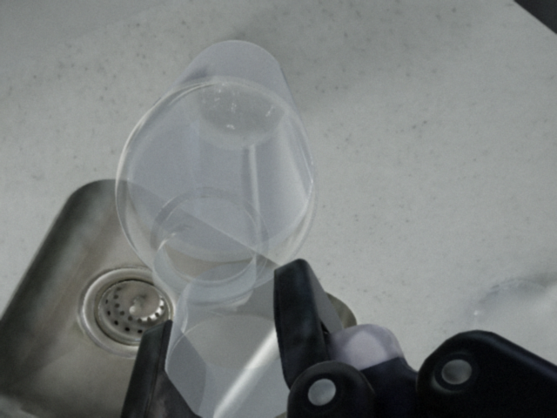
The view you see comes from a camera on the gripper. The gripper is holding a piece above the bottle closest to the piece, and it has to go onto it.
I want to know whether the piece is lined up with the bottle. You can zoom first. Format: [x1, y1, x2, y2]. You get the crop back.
[90, 98, 410, 418]
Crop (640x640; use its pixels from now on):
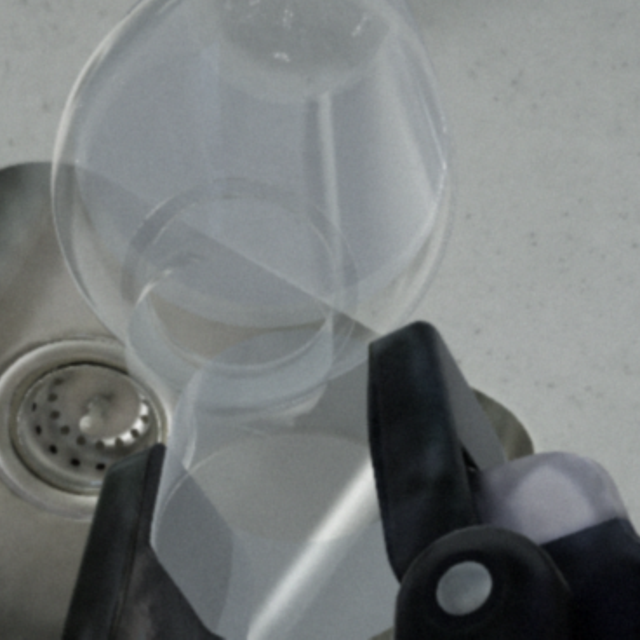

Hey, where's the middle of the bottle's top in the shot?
[239, 296]

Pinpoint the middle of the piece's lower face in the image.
[301, 441]

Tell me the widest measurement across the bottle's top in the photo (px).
242 px

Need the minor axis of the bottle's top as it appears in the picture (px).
218 px

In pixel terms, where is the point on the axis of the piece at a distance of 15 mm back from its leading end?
[299, 531]

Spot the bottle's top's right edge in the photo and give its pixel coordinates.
[359, 308]

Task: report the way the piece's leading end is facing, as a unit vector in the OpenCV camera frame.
[-0.04, -0.44, 0.90]

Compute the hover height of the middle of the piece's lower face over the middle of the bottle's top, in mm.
32 mm

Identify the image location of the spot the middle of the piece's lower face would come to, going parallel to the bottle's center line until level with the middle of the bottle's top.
[306, 320]

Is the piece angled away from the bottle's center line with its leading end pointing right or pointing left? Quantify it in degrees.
left, 1 degree

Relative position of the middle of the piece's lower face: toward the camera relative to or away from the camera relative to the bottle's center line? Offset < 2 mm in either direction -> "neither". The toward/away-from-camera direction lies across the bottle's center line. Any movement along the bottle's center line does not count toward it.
away

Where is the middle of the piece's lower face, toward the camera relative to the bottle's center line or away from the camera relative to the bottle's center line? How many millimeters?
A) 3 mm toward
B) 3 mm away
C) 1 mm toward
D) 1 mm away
B

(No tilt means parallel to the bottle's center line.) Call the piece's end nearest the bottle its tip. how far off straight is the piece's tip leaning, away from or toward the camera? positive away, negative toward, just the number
-6°
